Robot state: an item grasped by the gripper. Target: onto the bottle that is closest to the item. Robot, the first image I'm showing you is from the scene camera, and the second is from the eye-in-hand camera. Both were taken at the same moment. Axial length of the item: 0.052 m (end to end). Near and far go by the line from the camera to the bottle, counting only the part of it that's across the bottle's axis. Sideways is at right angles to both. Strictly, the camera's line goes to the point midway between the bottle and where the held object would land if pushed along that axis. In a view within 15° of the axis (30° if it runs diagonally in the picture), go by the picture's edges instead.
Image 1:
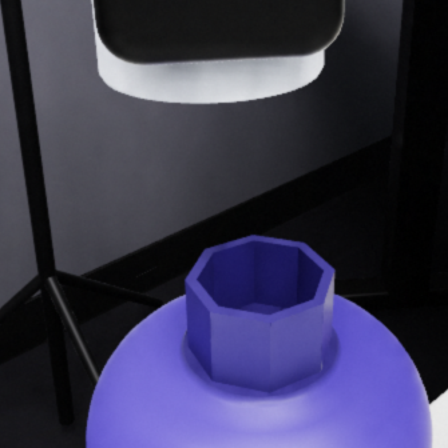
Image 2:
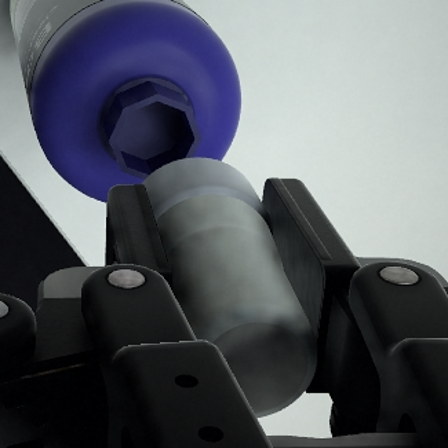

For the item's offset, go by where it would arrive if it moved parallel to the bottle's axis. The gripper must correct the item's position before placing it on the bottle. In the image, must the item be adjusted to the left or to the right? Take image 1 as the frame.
To the right
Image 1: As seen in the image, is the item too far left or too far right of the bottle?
Too far left
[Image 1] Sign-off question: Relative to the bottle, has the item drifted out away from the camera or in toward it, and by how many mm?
In toward the camera, 2.3 mm
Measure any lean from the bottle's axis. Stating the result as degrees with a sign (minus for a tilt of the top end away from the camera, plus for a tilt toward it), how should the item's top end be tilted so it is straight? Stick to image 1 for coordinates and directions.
+3°
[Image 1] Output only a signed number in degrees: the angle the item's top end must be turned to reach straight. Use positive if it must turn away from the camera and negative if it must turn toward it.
-3
